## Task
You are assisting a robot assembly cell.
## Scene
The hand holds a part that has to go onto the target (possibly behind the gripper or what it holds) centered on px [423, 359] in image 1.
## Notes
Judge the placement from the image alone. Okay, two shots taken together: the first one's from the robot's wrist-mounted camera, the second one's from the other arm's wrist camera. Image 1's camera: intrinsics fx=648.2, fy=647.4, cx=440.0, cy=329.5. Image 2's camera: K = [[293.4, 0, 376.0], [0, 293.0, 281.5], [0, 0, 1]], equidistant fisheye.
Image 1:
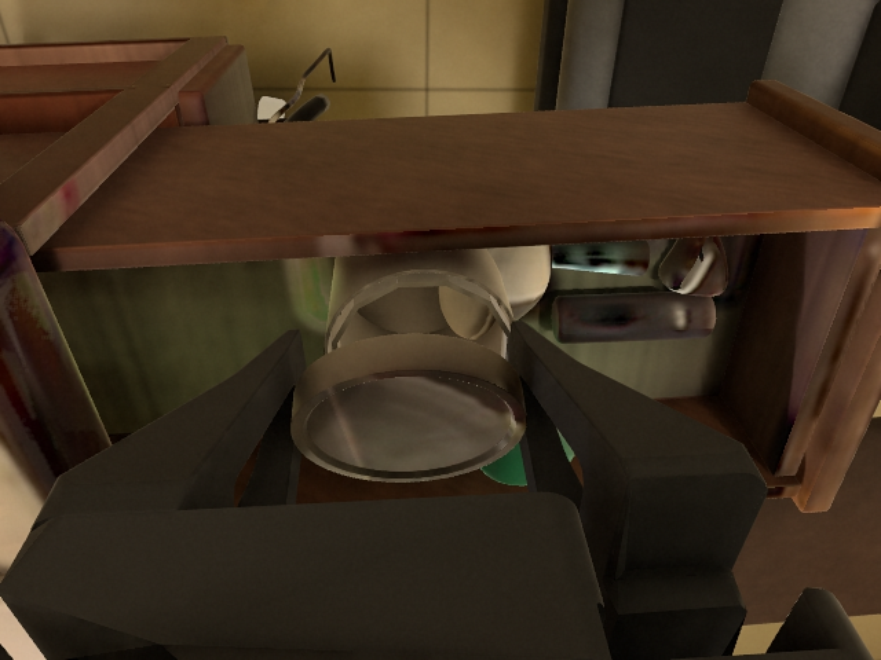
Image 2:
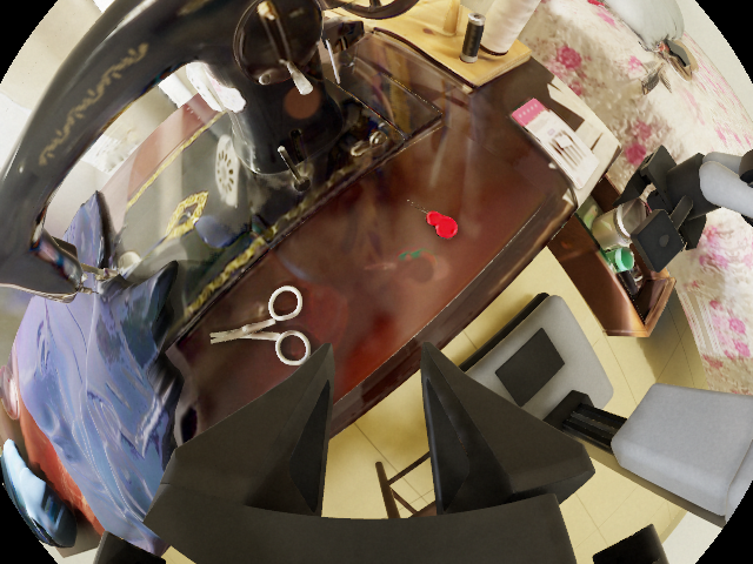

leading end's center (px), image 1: (409, 399)
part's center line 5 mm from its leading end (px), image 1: (409, 418)
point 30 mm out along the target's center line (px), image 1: (430, 441)
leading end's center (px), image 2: (632, 217)
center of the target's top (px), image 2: (626, 224)
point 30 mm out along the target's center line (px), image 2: (641, 217)
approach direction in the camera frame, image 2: [0.00, 0.13, 0.99]
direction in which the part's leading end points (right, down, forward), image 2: [0.26, -0.07, 0.96]
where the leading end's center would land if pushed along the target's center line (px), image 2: (624, 221)
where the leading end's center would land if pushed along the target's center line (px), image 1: (406, 359)
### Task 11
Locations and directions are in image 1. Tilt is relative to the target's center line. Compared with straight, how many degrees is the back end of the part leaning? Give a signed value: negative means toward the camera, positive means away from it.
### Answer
+19.0°
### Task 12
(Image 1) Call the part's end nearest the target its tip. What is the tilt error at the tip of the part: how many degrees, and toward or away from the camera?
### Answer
19.0° toward the camera
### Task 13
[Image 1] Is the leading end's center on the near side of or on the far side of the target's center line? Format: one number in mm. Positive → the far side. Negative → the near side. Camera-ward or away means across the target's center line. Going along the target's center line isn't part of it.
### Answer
-0.3
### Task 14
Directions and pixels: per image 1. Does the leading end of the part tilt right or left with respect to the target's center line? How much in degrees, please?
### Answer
right, 1.1°
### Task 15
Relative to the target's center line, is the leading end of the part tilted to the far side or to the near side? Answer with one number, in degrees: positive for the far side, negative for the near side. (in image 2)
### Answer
18.2
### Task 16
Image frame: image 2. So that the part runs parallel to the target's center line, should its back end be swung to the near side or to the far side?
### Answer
far side
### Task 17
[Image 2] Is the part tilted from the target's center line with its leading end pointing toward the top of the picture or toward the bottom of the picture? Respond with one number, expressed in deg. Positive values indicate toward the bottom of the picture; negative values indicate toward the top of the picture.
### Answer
-5.6
